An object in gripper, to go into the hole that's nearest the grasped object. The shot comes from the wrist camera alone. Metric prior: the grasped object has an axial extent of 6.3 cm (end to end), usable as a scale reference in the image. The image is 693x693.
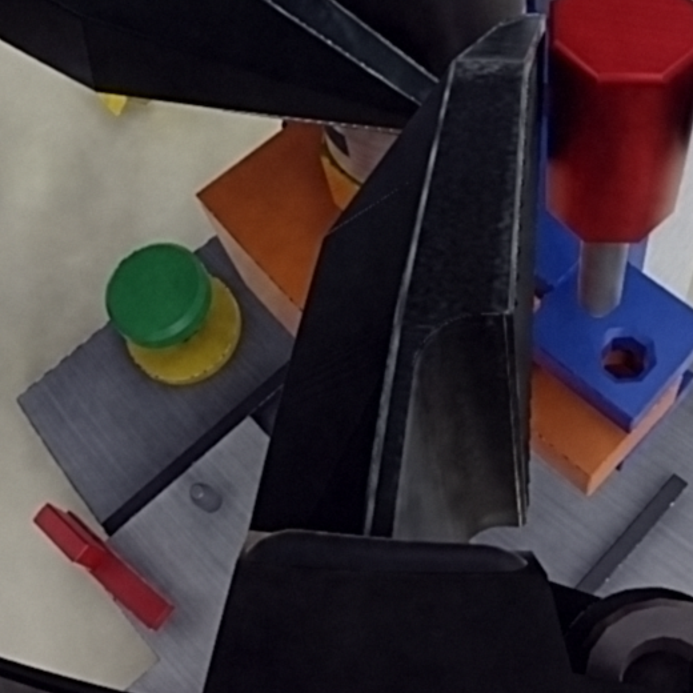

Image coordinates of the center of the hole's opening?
(625, 354)

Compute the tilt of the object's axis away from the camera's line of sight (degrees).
25

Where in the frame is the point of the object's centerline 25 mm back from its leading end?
(606, 227)

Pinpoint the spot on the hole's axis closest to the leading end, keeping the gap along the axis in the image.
(630, 329)

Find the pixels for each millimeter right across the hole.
6.3

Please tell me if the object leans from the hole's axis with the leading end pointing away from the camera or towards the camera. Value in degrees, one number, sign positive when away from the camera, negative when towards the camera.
1

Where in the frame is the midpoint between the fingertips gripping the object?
(616, 46)

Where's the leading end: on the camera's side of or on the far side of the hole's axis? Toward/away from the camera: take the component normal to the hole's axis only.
far side

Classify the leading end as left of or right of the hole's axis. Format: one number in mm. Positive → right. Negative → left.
-5

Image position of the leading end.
(597, 310)

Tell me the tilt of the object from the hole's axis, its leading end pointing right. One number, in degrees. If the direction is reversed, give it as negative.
0
